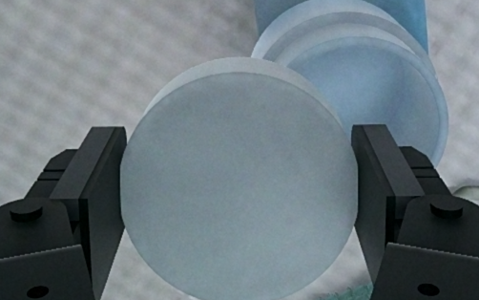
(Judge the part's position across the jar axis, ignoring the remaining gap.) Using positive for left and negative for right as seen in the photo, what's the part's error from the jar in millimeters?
+28.2 mm
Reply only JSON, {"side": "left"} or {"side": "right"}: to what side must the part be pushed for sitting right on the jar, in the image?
{"side": "right"}
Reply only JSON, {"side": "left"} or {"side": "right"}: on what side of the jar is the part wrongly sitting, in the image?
{"side": "left"}
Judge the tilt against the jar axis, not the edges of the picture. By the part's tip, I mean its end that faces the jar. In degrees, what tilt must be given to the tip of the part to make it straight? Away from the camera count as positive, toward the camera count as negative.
-4°
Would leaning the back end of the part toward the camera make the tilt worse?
Yes
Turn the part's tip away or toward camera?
toward
